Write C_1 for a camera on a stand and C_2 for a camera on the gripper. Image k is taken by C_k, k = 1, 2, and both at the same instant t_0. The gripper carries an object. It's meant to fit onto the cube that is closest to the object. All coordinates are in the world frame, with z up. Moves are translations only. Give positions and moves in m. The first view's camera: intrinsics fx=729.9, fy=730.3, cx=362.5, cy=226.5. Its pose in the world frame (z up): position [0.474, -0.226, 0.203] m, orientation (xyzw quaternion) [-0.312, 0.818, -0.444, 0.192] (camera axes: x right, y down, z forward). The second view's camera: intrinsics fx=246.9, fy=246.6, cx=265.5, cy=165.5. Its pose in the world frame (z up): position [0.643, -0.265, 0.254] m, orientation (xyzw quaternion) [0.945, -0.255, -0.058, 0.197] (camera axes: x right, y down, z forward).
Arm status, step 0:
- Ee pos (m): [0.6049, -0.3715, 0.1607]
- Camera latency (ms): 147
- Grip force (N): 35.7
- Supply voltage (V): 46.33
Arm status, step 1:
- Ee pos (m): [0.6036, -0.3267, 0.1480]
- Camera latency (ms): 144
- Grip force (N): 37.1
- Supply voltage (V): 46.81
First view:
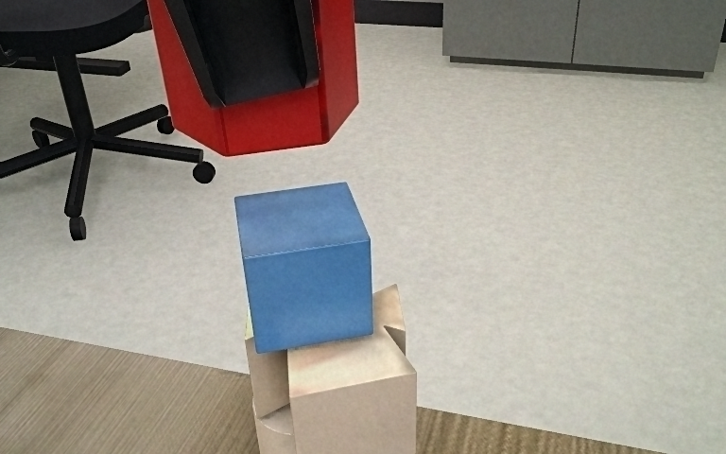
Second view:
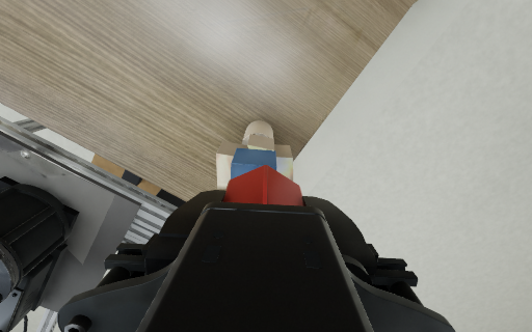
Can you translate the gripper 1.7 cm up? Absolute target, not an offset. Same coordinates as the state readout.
[0.6036, -0.3267, 0.1650]

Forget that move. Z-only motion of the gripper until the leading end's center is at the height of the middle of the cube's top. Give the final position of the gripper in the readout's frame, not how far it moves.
[0.6036, -0.3267, 0.1235]

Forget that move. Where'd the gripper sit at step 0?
[0.6049, -0.3715, 0.1607]

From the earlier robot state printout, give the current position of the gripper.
[0.6036, -0.3267, 0.1480]
